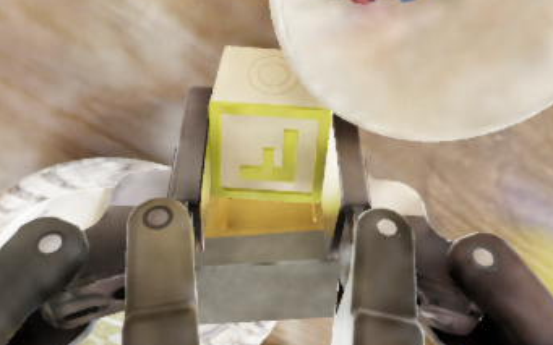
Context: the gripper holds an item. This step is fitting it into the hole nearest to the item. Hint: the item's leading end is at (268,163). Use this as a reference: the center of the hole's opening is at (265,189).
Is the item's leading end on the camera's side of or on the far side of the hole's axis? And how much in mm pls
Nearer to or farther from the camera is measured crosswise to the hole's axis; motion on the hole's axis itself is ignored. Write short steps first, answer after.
Leading end at (268,163), hole at (265,189)
Gap along the axis ≈ 19.3 mm
Pushed straight in, it lands at (274,213)
Its miss has a component of 24.8 px towards the camera
Scale that way ≈ 2.2 px/mm
Offset = 24.8 / 2.2 = 11.3 mm
=> 11.3 mm to the camera's side
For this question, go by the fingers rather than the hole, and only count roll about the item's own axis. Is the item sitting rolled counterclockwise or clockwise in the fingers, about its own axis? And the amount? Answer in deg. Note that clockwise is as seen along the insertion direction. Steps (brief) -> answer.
Across its leading end, its midline runs from (218,159) to (319,167)
Square in the fingers, that would run from (217,161) to (318,165)
So it's rolled about 3° clockwise
=> 3 deg clockwise
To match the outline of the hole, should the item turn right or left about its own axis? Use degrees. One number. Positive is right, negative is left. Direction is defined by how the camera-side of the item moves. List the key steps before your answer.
Across its leading end, its midline runs from (218,159) to (319,167)
Matched to the hole, that would run from (217,161) to (318,165)
So it's rolled about 2° left
=> 2
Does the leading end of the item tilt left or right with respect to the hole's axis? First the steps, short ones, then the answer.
Leading end at (268,163)
20 mm back along its center line: (272,104)
If it were straight, that would be at (262,104)
The difference has a component of 10.9 px right
At about 3.78 px/mm, that's 10.9 / 3.78 = 2.9 mm
Its tail end leans asin(2.9 / 20) = 8° that way, so its leading end points left
=> left
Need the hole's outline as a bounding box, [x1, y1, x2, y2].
[215, 155, 315, 229]
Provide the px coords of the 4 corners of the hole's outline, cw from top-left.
(223,161), (309,155), (315,222), (215,229)
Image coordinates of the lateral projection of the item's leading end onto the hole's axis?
(260,140)
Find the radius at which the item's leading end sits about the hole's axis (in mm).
11.4
